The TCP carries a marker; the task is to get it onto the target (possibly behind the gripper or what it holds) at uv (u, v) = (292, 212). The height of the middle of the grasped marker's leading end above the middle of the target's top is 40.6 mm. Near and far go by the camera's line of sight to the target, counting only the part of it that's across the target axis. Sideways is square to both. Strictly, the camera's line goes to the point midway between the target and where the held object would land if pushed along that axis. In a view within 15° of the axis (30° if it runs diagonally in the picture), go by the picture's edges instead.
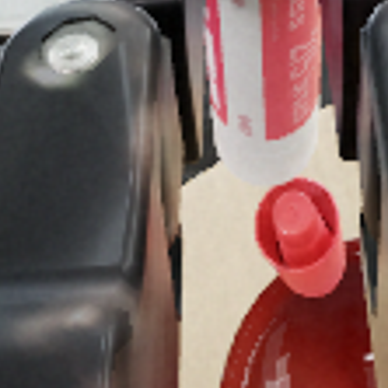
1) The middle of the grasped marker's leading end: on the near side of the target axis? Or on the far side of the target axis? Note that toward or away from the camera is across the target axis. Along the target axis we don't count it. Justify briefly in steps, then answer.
Lower end at (266, 135), target at (292, 212)
Gap along the axis ≈ 40.6 mm
Pushed straight on, it lands at (303, 226)
Its miss has a component of 18.0 px to the near side
Scale that way ≈ 5.0 px/mm
Offset = 18.0 / 5.0 = 3.6 mm
Final answer: Near side

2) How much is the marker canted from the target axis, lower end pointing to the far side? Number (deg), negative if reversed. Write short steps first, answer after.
Lower end at (266, 135)
30 mm back along its center line: (263, 46)
If it were straight, that would be at (229, 46)
The difference has a component of 12.3 px to the near side
At about 5.68 px/mm, that's 12.3 / 5.68 = 2.2 mm
Its tail end leans asin(2.2 / 30) = 4° that way, so its lower end points to the far side
Final answer: 4

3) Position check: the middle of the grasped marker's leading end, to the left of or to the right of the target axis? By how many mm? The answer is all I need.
1.1 mm right

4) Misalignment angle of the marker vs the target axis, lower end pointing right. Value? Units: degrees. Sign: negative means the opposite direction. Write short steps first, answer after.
Lower end at (266, 135)
30 mm back along its center line: (263, 46)
If it were straight, that would be at (229, 46)
The difference has a component of 30.9 px right
At about 6.52 px/mm, that's 30.9 / 6.52 = 4.7 mm
Its tail end leans asin(4.7 / 30) = 9° that way, so its lower end points left
Final answer: -9
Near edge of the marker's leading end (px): (286, 184)
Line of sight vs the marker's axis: 25°
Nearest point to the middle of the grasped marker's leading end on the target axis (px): (253, 120)
